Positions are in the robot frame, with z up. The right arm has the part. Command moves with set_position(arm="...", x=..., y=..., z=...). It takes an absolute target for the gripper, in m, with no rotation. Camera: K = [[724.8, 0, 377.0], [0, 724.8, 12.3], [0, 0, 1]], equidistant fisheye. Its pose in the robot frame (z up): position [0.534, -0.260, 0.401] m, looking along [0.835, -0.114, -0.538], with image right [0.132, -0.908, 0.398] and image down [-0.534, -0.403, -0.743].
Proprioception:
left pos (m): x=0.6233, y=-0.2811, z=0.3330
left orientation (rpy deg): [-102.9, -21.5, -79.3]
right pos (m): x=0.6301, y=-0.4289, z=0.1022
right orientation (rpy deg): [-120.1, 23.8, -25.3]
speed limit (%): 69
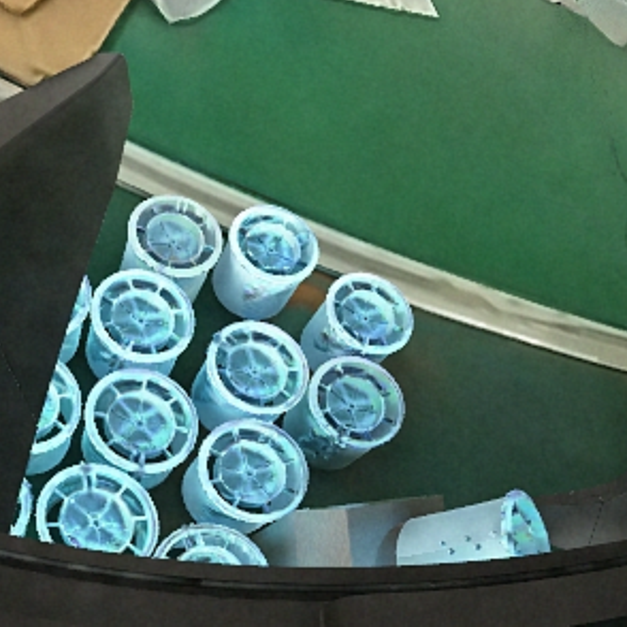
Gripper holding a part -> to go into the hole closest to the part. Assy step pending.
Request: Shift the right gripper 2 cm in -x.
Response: set_position(arm="right", x=0.6101, y=-0.4289, z=0.1022)

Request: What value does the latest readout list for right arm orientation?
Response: [-120.1, 23.8, -25.3]
